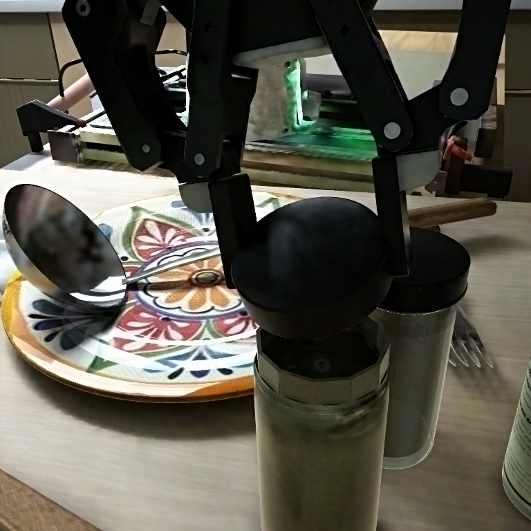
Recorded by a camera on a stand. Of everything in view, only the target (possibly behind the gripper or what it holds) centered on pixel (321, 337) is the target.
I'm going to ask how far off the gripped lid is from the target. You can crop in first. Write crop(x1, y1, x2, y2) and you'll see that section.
crop(190, 150, 440, 400)
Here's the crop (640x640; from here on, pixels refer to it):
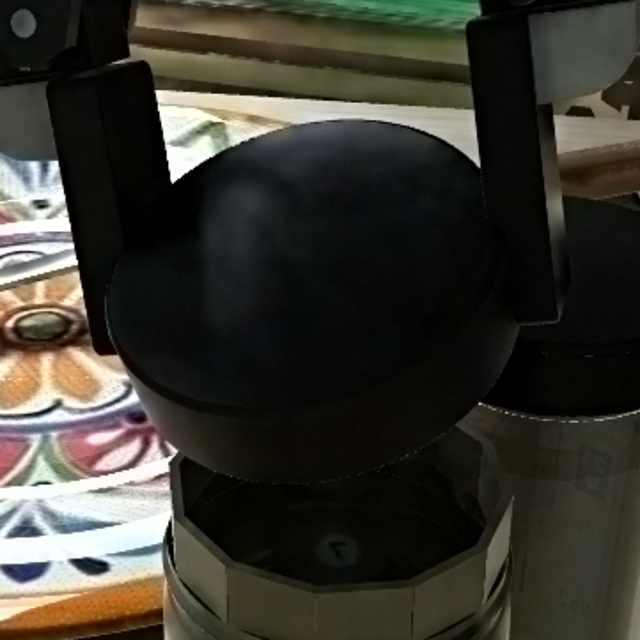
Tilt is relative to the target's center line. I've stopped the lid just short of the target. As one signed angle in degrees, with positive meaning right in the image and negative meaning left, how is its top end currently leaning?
-14°
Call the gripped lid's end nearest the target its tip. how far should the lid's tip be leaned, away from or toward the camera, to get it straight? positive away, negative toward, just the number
-16°
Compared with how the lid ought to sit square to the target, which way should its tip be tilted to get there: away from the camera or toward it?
Toward it
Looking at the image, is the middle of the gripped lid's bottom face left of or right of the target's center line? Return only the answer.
Left
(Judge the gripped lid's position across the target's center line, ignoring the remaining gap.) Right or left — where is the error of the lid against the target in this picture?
Left
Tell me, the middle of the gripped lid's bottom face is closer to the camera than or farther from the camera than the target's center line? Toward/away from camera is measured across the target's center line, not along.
Farther
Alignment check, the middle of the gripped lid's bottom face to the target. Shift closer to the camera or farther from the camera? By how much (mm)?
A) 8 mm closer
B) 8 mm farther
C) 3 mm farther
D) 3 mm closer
A
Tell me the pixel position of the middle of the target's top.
(337, 478)
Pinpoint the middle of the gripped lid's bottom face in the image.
(322, 323)
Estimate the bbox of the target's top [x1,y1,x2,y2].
[169, 384, 510, 592]
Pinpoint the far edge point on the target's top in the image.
(338, 383)
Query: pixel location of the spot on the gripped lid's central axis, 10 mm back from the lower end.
(303, 270)
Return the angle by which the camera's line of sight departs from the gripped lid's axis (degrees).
45
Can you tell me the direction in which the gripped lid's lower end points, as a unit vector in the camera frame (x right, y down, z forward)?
[0.30, 0.67, 0.68]
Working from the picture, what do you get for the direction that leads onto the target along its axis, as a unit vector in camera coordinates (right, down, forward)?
[0.03, 0.86, 0.51]
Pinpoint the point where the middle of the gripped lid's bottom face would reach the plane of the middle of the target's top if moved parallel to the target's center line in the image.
(320, 443)
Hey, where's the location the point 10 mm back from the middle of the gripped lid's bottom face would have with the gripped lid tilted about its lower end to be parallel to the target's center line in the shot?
(323, 255)
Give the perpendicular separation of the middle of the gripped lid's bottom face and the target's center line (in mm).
8
